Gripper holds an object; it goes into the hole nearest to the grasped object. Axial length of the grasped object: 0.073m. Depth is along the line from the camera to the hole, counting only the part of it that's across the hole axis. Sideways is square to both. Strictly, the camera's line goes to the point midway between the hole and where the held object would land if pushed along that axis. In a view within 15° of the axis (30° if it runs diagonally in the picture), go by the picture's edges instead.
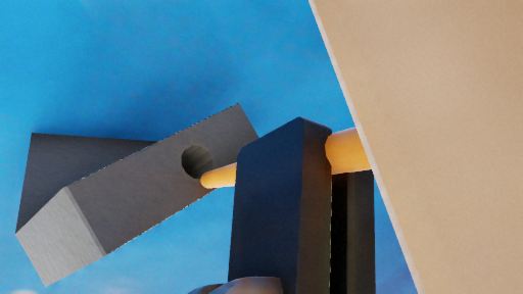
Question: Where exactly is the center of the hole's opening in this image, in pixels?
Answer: (197, 162)
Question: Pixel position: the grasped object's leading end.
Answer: (206, 180)
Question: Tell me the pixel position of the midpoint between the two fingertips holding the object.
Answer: (304, 150)
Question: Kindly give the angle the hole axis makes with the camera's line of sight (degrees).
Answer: 33°
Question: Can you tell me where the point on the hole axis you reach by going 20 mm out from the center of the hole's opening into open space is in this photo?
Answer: (238, 135)
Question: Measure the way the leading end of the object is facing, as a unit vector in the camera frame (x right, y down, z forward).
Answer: [-0.56, 0.15, 0.81]
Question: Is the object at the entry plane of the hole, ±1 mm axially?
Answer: yes
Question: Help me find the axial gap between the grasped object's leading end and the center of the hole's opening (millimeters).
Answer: 1 mm
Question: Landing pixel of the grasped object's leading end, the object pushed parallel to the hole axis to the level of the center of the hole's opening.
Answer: (204, 181)
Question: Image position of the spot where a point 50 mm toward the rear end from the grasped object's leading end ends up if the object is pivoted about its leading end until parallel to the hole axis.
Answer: (338, 103)
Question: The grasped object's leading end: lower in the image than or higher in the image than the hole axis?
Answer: lower
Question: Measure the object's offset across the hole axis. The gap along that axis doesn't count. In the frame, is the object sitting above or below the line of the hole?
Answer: Below
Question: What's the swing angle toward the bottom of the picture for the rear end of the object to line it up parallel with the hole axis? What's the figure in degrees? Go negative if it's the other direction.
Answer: -9
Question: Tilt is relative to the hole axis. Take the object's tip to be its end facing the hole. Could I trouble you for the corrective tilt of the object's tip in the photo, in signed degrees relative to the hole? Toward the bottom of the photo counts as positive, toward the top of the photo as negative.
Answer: +9°
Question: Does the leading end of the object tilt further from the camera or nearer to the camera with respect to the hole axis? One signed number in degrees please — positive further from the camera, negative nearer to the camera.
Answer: 5
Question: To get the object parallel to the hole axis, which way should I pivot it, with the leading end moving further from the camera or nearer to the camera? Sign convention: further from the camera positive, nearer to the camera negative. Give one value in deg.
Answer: -5
